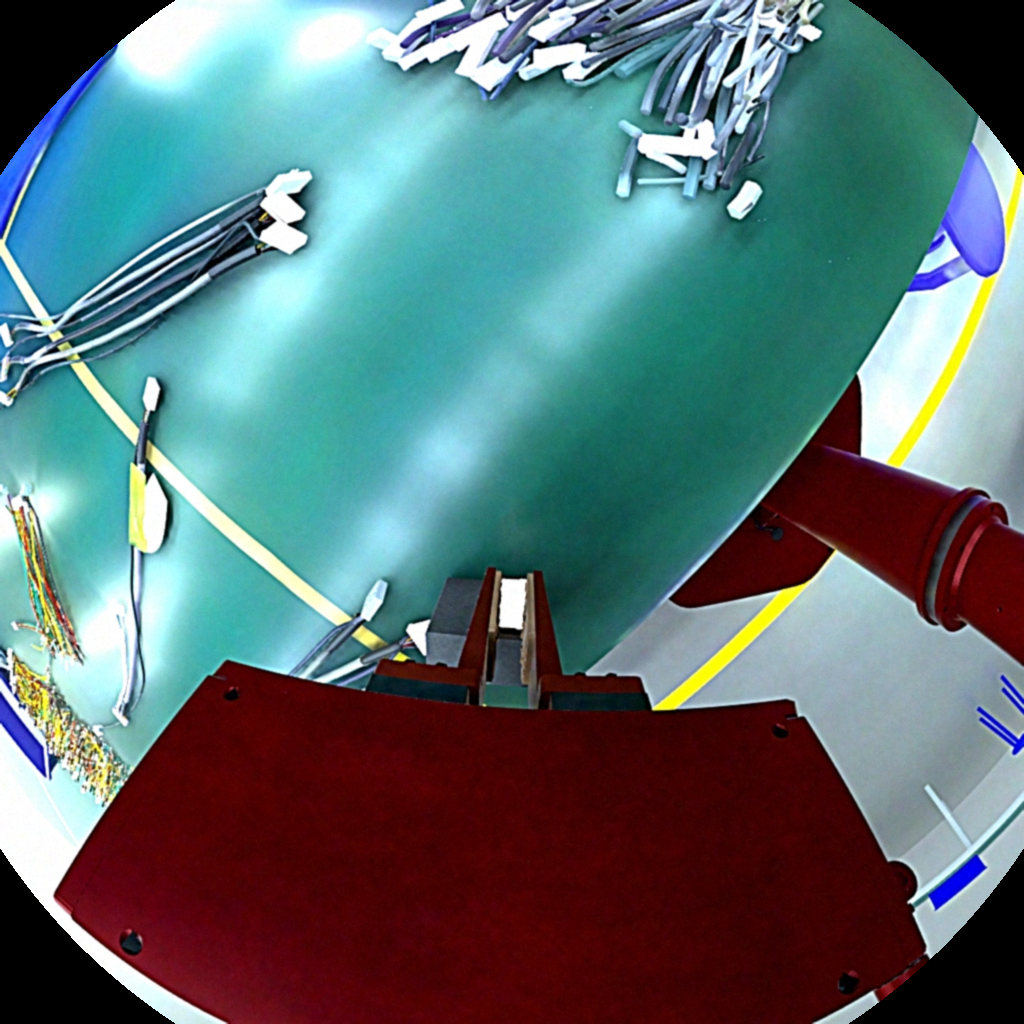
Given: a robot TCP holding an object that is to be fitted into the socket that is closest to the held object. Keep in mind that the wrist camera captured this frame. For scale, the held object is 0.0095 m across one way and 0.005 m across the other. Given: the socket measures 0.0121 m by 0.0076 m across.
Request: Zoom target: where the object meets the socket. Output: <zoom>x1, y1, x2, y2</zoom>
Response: <zoom>460, 560, 560, 660</zoom>
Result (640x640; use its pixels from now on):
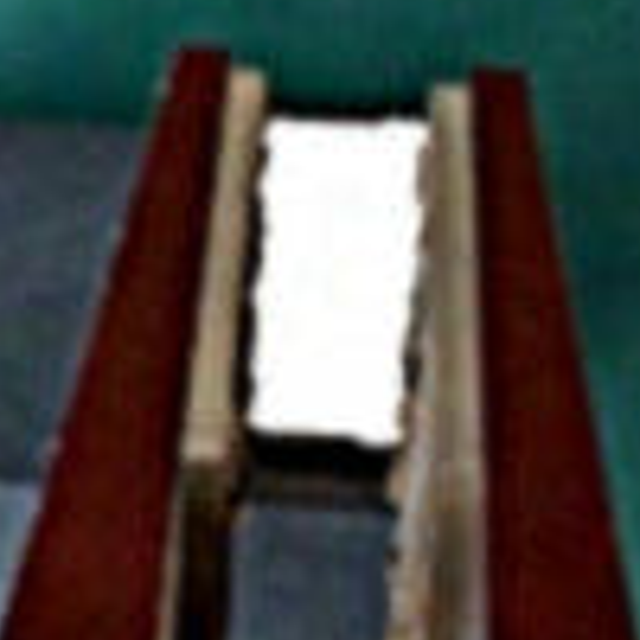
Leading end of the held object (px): (322, 415)
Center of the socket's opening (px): (353, 444)
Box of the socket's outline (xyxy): [252, 405, 450, 484]
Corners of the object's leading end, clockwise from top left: (248, 387), (396, 397), (397, 444), (245, 434)
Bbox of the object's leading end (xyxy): [245, 387, 397, 444]

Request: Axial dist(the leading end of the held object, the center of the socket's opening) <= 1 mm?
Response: Yes
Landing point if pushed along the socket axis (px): (321, 424)

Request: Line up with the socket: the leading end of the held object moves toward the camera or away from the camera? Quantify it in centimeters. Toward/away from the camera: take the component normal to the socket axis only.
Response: 0.21 cm toward

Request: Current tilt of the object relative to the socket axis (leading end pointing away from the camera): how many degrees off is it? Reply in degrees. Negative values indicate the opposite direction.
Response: 4

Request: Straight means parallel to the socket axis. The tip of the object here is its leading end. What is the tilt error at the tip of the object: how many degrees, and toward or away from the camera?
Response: 4° away from the camera

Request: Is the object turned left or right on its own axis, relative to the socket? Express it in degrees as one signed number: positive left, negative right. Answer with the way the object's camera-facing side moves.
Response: -1

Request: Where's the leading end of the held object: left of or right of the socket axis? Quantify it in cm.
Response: 0.21 cm left

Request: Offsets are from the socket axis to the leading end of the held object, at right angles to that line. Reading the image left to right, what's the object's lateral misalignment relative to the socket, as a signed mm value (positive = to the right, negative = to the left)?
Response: -2.1 mm
